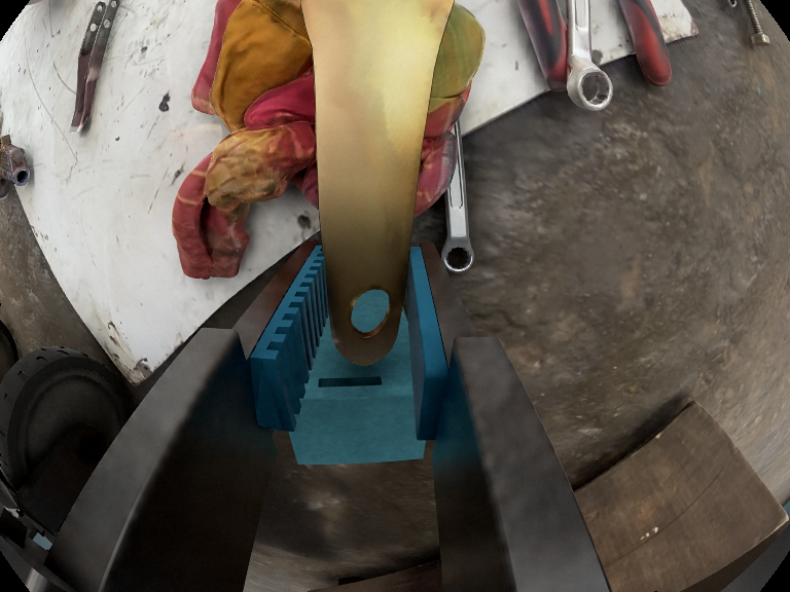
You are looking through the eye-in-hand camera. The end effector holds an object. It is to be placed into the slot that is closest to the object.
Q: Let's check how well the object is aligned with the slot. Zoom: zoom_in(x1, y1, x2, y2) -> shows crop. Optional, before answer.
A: zoom_in(190, 70, 580, 460)
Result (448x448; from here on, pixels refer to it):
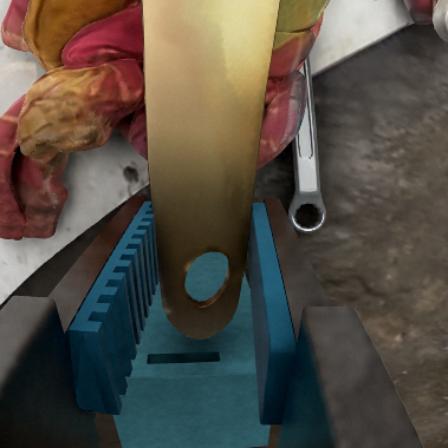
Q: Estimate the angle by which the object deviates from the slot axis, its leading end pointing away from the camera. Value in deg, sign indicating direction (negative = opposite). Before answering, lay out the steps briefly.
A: If it were straight, the object would be seen about 54° from end-on
It's seen about 52° from end-on
Its rear end leans 54 - 52 = 2° toward the camera, so its leading end points away from the camera
Answer: 2
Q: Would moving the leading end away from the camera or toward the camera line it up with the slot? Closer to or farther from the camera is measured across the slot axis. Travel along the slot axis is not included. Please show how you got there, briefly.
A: Leading end at (200, 337), slot at (183, 358)
Gap along the axis ≈ 9.0 mm
Pushed straight in, it lands at (201, 363)
Its miss has a component of 6.4 px toward the camera
Scale that way ≈ 2.34 px/mm
Offset = 6.4 / 2.34 = 2.7 mm
Answer: Away
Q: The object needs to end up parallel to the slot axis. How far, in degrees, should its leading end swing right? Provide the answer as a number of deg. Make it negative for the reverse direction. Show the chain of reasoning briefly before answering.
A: Leading end at (200, 337)
50 mm back along its center line: (200, 133)
If it were straight, that would be at (198, 133)
The difference has a component of 2.2 px right
At about 4.96 px/mm, that's 2.2 / 4.96 = 0.4 mm
Its rear end leans asin(0.4 / 50) = 0° that way
Answer: 0
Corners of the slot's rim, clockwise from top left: (147, 354), (218, 351), (220, 361), (146, 364)
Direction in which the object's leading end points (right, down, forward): [-0.04, 0.90, 0.44]
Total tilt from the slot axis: 2°
